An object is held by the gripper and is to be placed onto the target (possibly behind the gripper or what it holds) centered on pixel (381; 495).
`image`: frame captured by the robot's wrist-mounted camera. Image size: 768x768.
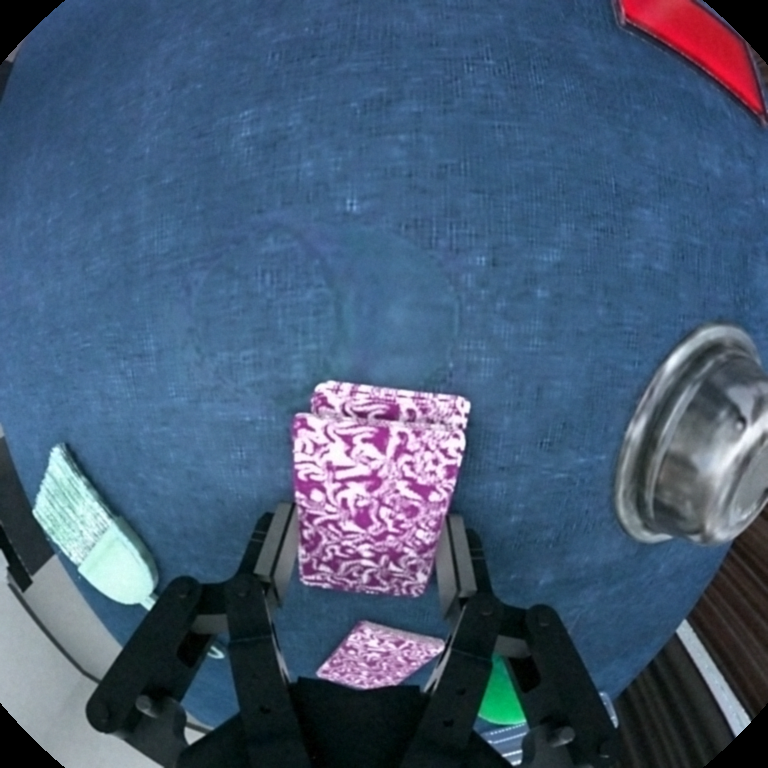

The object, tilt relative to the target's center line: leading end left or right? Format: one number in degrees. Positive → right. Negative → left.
-1

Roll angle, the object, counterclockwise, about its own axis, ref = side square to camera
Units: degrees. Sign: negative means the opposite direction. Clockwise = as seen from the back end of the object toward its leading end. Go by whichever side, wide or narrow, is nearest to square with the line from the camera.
+1

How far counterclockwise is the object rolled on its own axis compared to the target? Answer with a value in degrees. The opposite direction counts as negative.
+1

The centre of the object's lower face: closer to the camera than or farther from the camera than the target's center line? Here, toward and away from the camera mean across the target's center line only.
farther

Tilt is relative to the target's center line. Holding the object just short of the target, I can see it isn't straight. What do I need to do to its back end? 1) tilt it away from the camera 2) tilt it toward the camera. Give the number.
2

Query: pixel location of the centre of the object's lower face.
(369, 518)

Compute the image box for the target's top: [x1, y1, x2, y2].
[316, 386, 467, 571]

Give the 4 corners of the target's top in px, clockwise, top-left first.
(316, 386), (467, 401), (431, 571), (316, 560)

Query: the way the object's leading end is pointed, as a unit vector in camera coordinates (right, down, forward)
[0.03, -0.31, 0.95]

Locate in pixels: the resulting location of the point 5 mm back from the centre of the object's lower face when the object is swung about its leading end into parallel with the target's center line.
(368, 526)

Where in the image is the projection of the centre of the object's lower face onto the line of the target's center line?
(380, 511)

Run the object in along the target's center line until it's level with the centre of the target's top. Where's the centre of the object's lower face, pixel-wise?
(371, 502)
